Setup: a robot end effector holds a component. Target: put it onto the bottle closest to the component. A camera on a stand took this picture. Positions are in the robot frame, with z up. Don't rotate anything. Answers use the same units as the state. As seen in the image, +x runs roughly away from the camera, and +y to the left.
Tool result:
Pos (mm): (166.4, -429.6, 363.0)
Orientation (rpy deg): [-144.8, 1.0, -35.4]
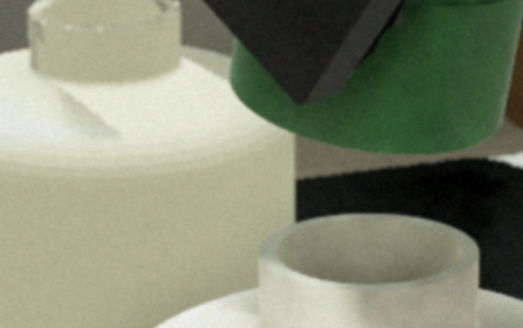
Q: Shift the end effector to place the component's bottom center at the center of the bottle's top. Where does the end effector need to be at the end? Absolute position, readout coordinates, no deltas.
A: (166.6, -430.0, 344.2)
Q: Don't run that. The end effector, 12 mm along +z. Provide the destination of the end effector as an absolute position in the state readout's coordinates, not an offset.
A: (166.4, -429.6, 375.0)
